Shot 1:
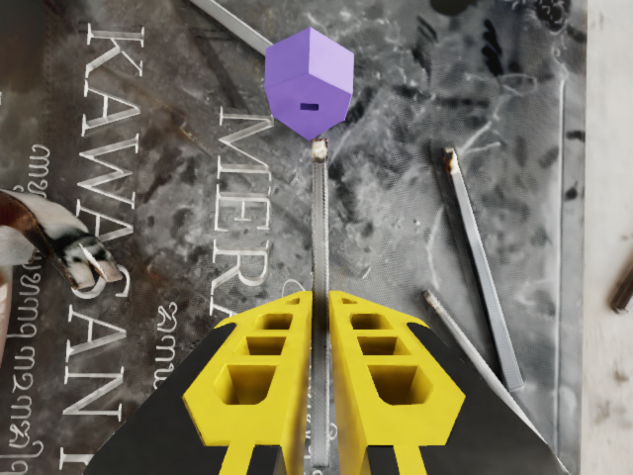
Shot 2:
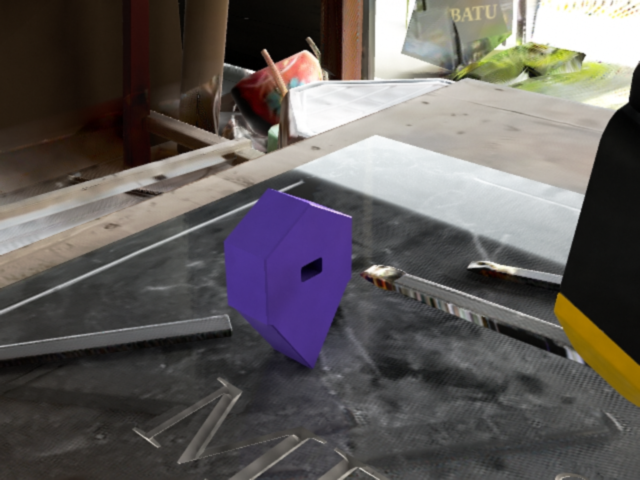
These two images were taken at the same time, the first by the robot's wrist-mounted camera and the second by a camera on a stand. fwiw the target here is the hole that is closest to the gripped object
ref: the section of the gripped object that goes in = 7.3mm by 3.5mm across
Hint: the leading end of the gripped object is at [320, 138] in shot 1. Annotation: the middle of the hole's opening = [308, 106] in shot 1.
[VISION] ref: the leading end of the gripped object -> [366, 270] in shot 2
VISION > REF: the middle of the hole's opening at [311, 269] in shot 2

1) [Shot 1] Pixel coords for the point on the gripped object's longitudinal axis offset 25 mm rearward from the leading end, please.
[320, 195]
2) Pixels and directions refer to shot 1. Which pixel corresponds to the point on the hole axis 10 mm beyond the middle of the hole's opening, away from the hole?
[308, 129]
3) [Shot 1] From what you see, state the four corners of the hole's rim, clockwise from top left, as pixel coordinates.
[298, 102], [318, 104], [318, 110], [299, 109]
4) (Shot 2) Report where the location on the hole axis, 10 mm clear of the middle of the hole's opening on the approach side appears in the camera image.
[338, 281]
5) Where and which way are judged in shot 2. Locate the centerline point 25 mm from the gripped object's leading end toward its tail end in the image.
[443, 298]
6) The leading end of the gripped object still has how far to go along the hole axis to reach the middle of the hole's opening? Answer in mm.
15.6 mm
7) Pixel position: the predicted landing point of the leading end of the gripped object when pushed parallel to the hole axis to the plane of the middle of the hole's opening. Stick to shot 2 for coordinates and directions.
[324, 252]
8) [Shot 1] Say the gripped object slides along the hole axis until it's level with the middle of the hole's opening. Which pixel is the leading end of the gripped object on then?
[321, 103]
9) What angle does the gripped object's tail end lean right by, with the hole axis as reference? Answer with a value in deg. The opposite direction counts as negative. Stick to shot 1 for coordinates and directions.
2
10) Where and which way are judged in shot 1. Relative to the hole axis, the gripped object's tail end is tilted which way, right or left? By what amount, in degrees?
2 degrees right
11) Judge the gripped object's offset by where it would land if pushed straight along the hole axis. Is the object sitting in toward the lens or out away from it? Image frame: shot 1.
in
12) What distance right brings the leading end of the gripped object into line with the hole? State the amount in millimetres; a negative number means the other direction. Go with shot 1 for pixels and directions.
-5.5
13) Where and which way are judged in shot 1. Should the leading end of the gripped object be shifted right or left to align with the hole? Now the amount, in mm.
5.5 mm left
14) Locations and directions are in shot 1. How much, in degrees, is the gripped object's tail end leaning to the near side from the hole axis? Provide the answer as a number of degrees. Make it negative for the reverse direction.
1
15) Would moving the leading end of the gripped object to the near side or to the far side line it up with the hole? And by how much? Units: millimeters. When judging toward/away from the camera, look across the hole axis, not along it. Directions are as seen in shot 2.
2.5 mm to the near side
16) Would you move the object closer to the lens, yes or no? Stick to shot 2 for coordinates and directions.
Yes
